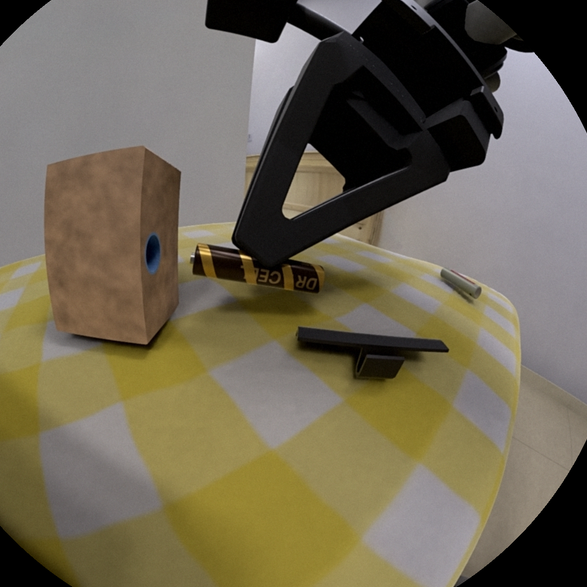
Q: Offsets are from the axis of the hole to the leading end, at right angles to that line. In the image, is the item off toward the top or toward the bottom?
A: Bottom
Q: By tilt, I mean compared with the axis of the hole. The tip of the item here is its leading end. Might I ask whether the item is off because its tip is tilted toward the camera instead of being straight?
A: Yes
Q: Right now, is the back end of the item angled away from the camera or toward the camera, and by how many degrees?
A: Away from the camera, 11 degrees
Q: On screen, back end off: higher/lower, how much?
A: Lower, 7°
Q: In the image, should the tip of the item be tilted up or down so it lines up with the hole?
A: down
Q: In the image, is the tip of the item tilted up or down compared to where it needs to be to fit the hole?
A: up
